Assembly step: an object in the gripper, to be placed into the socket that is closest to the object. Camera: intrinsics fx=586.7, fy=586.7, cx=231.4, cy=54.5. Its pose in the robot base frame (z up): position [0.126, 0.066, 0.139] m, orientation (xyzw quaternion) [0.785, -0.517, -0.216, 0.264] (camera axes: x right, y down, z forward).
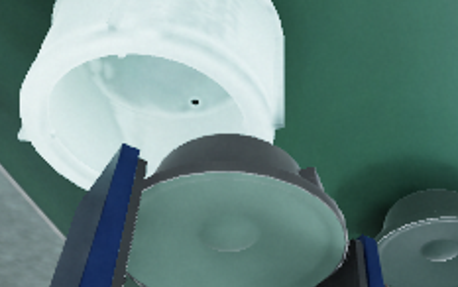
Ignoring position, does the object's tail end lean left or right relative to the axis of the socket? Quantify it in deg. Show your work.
Leading end at (229, 176)
10 mm back along its center line: (228, 211)
If it were straight, that would be at (226, 211)
The difference has a component of 1.8 px right
At about 4.39 px/mm, that's 1.8 / 4.39 = 0.4 mm
Its tail end leans asin(0.4 / 10) = 2° that way, so its leading end points left
Final answer: right, 2°

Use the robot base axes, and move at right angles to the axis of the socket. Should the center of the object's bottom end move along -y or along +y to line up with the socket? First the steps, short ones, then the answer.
Move right ≈ -21.7 mm, along [0.23, -0.97, 0.00]
Move to the far side ≈ -2.0 mm, along [-0.97, -0.23, 0.00]
y: -21.7 × -0.97 + -2.0 × -0.23 = 21.5 mm
Final answer: +y

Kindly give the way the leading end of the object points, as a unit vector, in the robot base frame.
[-0.03, 0.04, -1.00]

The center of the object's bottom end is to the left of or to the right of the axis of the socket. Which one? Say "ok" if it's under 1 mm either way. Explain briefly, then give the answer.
Leading end at (229, 176), socket at (146, 133)
Gap along the axis ≈ 7.8 mm
Pushed straight in, it lands at (231, 151)
Its miss has a component of 87.4 px right
Scale that way ≈ 4.03 px/mm
Offset = 87.4 / 4.03 = 21.7 mm
Final answer: right

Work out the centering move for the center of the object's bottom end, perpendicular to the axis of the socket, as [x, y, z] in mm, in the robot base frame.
[-2.9, 21.6, 0.0]

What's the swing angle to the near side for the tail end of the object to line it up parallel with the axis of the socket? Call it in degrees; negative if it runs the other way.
-1

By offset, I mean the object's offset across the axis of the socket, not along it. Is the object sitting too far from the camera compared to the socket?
Yes

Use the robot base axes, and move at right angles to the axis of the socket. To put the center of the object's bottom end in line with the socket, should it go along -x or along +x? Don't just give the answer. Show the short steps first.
Move right ≈ -21.7 mm, along [0.23, -0.97, 0.00]
Move to the far side ≈ -2.0 mm, along [-0.97, -0.23, 0.00]
x: -21.7 × 0.23 + -2.0 × -0.97 = -3.1 mm
Final answer: -x

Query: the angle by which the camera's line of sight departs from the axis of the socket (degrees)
49°

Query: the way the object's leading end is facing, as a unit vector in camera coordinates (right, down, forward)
[0.02, -0.63, 0.78]

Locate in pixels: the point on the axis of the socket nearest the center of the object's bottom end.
(140, 157)

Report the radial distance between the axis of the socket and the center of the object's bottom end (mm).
21.8 mm
